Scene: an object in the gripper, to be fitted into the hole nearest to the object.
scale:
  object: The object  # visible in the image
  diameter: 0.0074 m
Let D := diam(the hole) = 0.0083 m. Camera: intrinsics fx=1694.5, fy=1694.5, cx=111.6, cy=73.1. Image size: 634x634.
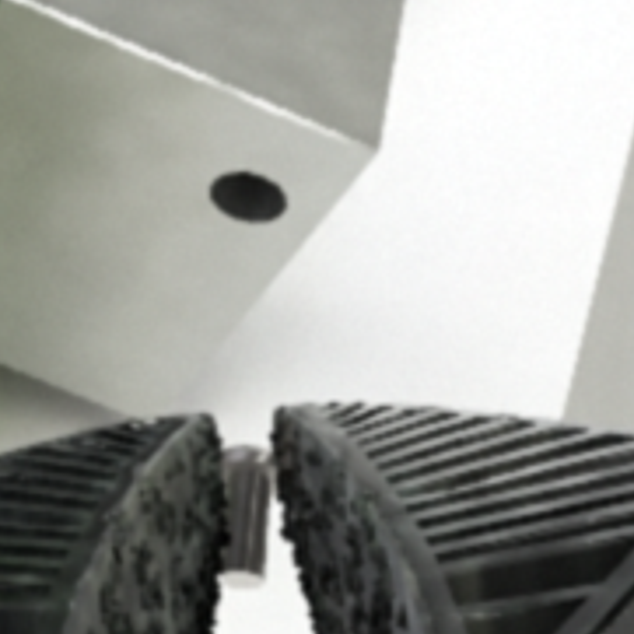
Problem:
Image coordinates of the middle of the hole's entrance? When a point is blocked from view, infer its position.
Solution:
(248, 197)

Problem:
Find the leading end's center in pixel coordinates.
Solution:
(250, 458)

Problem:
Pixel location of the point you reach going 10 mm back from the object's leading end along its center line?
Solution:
(242, 569)

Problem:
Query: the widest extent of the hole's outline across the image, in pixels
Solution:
79

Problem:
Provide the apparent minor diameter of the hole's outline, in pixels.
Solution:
49

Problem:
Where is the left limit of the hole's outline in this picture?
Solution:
(209, 188)

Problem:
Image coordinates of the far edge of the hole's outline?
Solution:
(243, 221)

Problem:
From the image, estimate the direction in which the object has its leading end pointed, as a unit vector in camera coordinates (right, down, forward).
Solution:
[0.11, -0.78, 0.62]

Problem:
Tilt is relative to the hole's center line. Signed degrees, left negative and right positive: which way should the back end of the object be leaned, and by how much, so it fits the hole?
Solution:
-7°

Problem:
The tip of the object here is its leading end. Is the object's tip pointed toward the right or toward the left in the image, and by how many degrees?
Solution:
Toward the left, 7°

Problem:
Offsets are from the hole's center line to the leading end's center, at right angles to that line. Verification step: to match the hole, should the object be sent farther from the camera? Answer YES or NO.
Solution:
YES

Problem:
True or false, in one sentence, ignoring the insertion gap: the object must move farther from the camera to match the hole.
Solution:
True, it must move farther from the camera.
